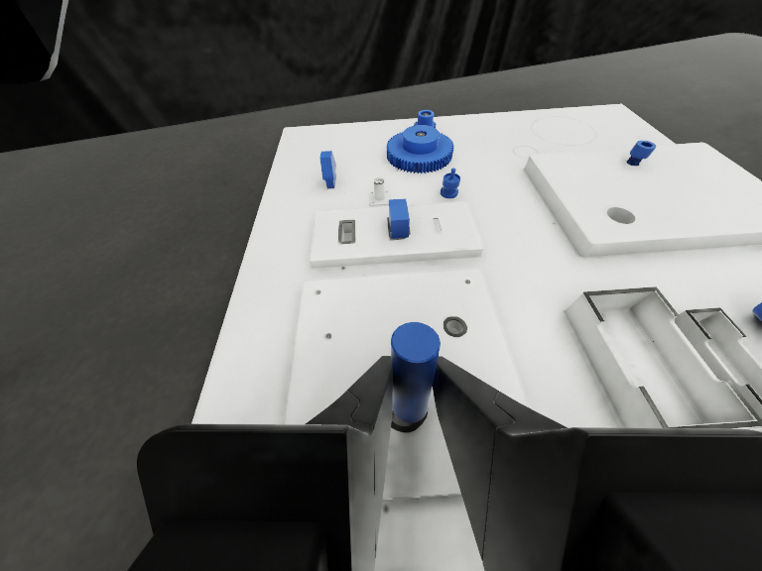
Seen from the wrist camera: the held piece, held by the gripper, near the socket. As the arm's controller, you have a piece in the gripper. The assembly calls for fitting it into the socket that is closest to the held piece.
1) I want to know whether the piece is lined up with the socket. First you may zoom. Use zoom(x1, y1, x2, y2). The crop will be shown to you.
zoom(340, 300, 470, 430)
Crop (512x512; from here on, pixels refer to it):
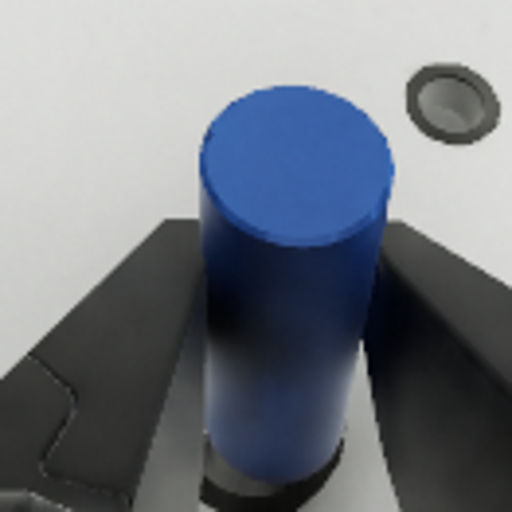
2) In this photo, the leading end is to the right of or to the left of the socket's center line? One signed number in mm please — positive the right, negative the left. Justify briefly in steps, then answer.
Leading end at (273, 411), socket at (251, 414)
Gap along the axis ≈ 2.3 mm
Pushed straight in, it lands at (272, 415)
Its miss has a component of 20.4 px to the right
Scale that way ≈ 8.58 px/mm
Offset = 20.4 / 8.58 = 2.4 mm
So: 2.4
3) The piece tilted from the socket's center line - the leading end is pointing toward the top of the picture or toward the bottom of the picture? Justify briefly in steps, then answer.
Leading end at (273, 411)
30 mm back along its center line: (284, 277)
If it were straight, that would be at (287, 340)
The difference has a component of 65.1 px toward the top of the picture
At about 10.84 px/mm, that's 65.1 / 10.84 = 6.0 mm
Its upper end leans asin(6.0 / 30) = 12° that way, so its leading end points toward the bottom of the picture
So: down
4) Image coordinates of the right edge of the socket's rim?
(326, 414)
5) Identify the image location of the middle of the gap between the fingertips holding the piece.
(267, 269)
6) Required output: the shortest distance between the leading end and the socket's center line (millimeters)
2.4
